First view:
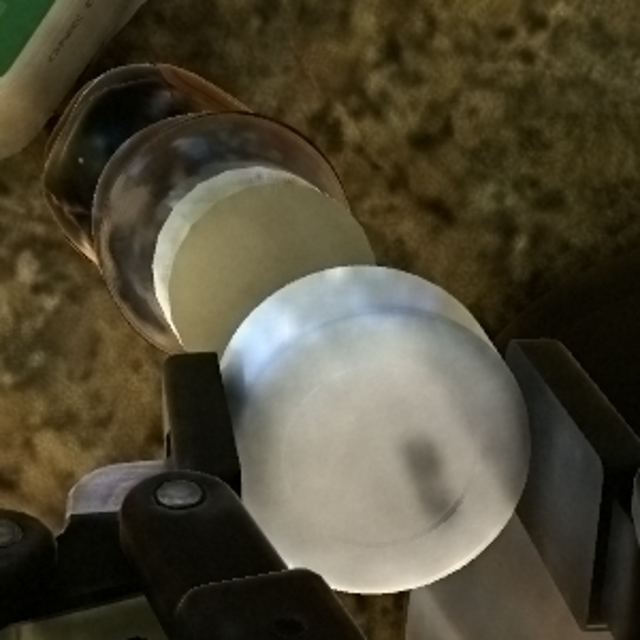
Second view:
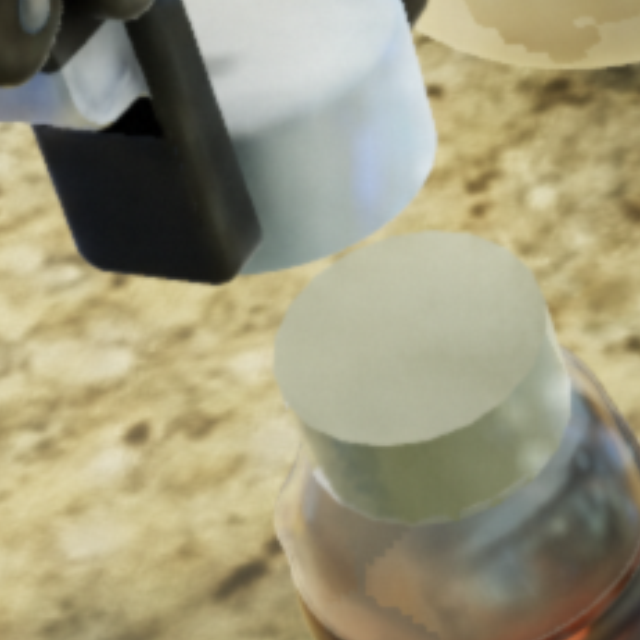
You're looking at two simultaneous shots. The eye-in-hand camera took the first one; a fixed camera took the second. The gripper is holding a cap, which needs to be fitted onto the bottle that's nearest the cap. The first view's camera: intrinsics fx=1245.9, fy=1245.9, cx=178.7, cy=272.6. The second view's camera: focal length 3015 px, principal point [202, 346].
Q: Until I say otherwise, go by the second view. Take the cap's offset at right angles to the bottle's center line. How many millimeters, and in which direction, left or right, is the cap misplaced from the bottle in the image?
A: 9.2 mm, left
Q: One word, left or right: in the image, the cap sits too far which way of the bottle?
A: left
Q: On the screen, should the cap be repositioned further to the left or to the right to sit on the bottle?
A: It should be repositioned further to the right.
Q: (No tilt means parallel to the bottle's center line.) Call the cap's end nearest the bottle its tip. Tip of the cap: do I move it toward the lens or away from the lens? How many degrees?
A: Away from the lens, 7°
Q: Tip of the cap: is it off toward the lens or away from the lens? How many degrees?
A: Toward the lens, 7°
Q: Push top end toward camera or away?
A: toward
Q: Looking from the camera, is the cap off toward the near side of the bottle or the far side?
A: Far side
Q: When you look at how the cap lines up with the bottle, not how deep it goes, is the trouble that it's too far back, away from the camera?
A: Yes
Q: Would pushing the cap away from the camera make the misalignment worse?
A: Yes
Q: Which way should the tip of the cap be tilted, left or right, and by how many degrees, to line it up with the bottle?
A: Right, 6 degrees
